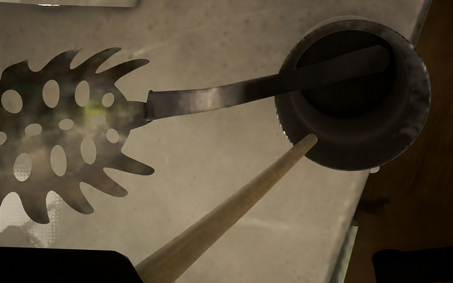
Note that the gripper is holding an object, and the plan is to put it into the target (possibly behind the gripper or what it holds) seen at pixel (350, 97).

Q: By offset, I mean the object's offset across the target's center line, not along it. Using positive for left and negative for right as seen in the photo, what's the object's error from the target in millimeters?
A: +19 mm

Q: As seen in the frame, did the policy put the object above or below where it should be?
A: Below

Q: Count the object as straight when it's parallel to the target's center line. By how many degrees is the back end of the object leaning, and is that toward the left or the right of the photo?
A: 5.8°, toward the left.

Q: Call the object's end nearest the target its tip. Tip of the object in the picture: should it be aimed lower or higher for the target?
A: higher
